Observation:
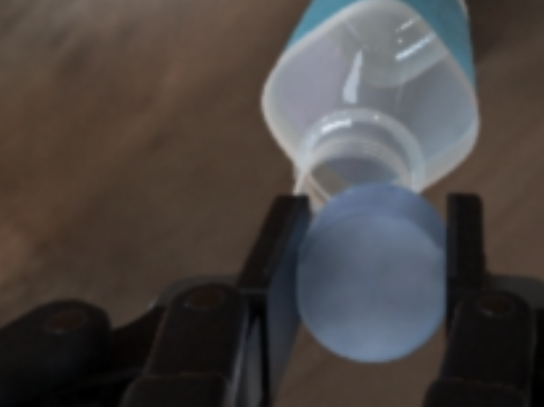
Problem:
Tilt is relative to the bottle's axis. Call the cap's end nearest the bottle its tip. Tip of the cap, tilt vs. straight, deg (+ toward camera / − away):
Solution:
-14°
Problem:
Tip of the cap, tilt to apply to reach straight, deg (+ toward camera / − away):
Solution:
14°
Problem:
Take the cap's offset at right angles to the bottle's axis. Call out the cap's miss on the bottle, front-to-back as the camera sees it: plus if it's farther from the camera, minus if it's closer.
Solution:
+1 mm
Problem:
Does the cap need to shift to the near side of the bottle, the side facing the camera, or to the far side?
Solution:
near
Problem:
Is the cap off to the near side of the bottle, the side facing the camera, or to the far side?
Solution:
far
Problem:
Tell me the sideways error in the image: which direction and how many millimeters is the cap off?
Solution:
Right, 7 mm
